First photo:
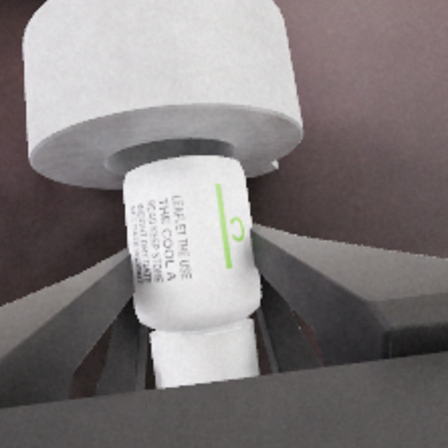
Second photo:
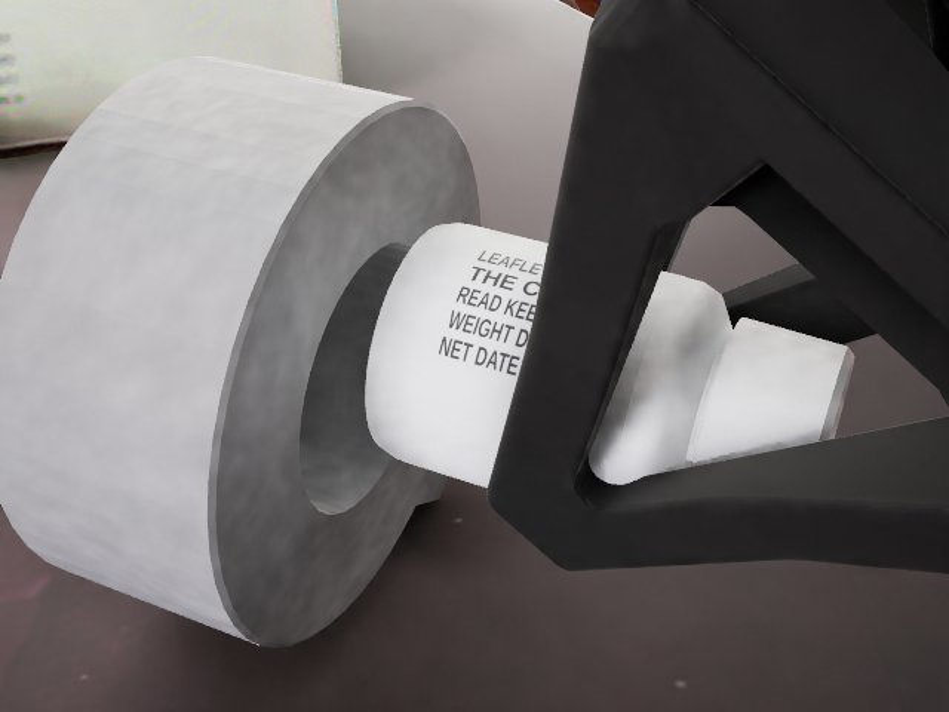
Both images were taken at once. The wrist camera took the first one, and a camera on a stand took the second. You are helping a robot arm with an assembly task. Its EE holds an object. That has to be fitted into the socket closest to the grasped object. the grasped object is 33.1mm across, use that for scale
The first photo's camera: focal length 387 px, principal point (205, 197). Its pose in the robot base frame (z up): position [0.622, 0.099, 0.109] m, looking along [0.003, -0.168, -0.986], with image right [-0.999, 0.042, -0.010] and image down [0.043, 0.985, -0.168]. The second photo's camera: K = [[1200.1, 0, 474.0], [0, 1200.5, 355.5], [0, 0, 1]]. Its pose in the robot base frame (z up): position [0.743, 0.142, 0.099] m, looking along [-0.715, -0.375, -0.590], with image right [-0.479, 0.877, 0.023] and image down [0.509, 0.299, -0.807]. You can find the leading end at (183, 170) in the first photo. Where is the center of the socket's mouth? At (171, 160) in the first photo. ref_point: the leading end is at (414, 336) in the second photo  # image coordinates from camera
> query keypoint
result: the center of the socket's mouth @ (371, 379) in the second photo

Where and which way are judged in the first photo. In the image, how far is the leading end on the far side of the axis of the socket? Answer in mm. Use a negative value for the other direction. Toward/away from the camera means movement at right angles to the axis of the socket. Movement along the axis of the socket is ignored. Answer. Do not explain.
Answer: -7

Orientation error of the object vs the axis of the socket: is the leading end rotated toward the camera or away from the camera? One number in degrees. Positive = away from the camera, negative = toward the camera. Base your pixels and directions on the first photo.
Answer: 0

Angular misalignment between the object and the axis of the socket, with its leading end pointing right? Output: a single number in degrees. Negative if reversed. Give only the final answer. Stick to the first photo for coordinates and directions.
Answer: 0
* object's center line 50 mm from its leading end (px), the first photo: (205, 359)
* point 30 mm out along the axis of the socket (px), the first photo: (183, 262)
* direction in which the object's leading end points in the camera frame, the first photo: [-0.13, -0.98, 0.17]
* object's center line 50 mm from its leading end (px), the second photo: (779, 438)
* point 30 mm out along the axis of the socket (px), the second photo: (574, 439)
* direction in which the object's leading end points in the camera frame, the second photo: [-0.91, -0.26, 0.31]
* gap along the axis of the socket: 5 mm
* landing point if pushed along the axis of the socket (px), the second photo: (381, 327)
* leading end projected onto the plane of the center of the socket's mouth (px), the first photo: (180, 152)
